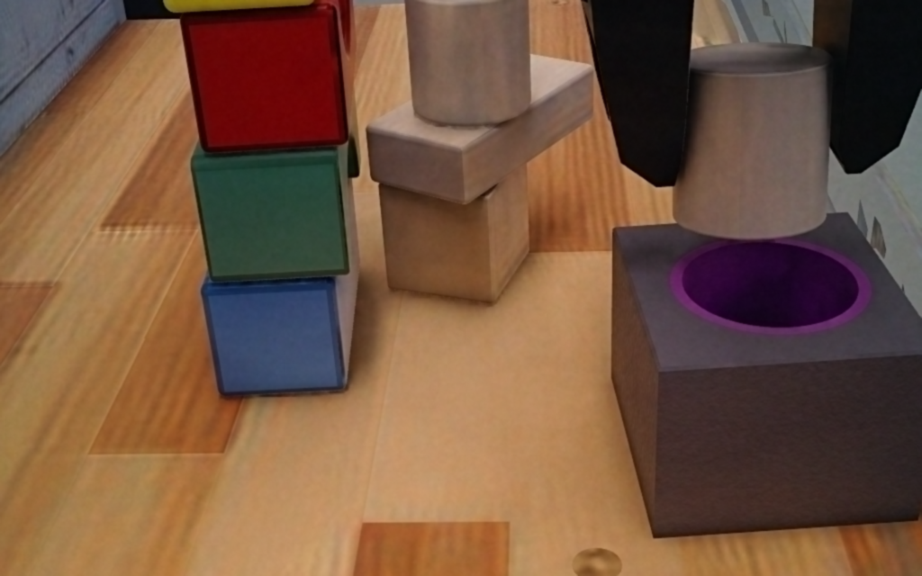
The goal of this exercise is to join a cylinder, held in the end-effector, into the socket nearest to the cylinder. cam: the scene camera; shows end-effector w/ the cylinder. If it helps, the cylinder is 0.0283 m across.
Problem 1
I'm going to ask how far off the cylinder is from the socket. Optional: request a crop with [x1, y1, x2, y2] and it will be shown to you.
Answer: [442, 0, 922, 480]
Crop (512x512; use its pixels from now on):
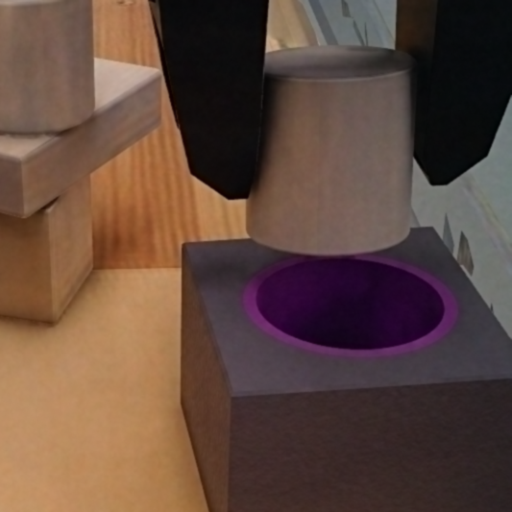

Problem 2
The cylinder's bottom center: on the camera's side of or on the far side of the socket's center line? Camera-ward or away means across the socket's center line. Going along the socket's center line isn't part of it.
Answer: far side

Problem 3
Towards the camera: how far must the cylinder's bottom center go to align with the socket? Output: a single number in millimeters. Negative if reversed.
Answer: 5.7

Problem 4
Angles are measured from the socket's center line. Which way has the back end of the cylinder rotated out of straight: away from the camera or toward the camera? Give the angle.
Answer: Away from the camera, 8°

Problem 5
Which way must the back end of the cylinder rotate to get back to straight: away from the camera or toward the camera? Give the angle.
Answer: Toward the camera, 8°

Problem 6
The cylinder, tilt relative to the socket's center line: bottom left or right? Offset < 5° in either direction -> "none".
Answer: none

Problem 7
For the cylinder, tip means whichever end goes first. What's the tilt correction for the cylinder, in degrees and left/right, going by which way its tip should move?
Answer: 2° left

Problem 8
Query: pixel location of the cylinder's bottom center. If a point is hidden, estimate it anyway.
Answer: (326, 230)

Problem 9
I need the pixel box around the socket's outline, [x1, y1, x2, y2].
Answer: [256, 258, 444, 349]

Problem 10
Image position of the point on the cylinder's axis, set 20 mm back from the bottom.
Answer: (329, 120)

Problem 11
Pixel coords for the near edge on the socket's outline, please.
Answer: (346, 348)

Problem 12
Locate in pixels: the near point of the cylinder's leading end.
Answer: (323, 257)

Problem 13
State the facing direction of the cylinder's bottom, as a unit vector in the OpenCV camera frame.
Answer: [0.06, 0.93, 0.36]

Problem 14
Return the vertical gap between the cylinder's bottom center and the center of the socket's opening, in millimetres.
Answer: 10.8

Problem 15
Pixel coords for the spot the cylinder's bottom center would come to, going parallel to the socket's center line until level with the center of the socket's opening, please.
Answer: (323, 284)

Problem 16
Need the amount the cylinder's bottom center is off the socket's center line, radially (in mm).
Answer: 7.4
